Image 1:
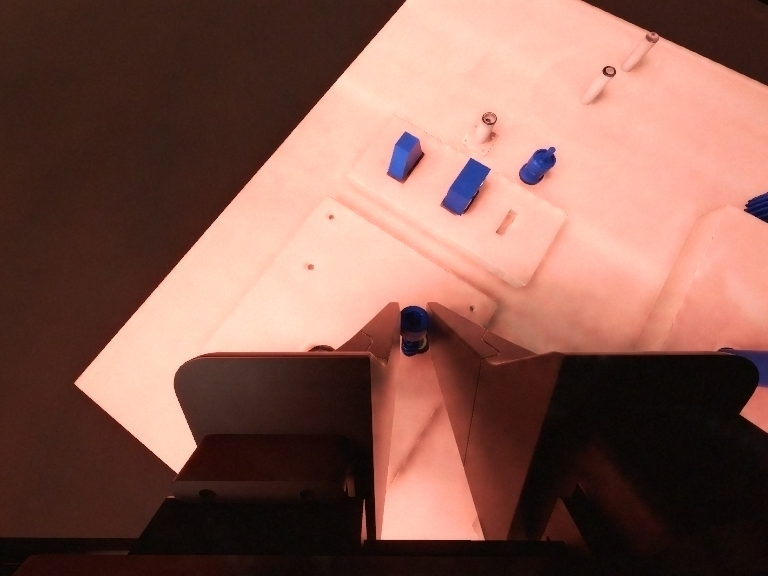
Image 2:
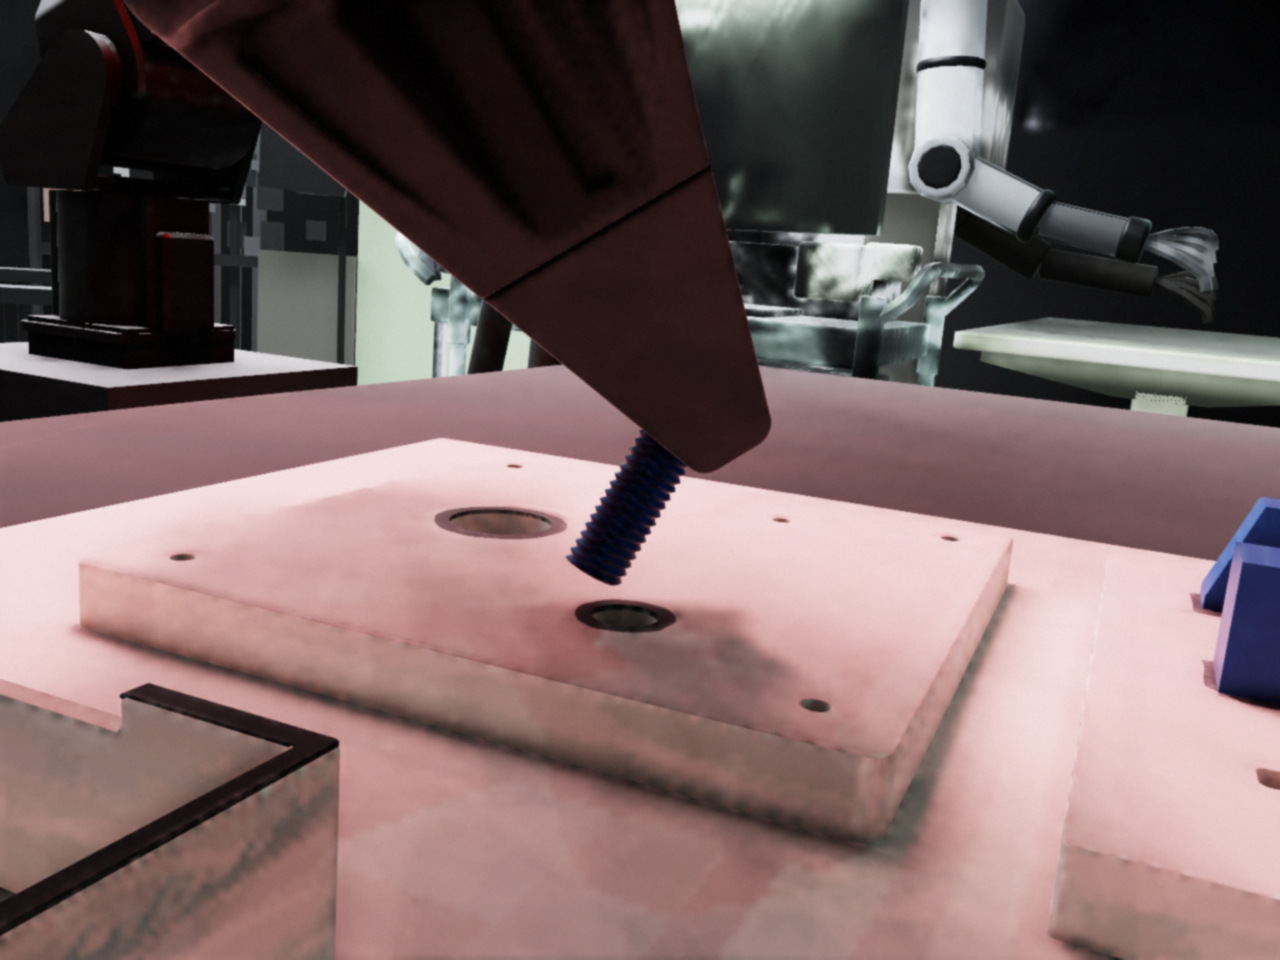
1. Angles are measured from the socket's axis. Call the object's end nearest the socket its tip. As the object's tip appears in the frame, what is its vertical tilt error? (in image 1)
Tip tilted down
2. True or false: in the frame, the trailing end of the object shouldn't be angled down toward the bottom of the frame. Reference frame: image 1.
False
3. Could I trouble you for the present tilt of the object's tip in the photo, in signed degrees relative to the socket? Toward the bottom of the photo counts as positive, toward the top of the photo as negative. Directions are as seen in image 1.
+26°
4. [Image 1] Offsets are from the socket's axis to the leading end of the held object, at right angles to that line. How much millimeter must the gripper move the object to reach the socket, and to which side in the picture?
5 mm to the right
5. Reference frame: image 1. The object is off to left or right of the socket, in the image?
Left
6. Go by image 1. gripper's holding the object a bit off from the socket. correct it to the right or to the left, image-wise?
to the right
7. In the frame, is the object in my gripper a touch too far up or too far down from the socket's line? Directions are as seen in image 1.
down
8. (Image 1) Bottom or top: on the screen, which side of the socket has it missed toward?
bottom
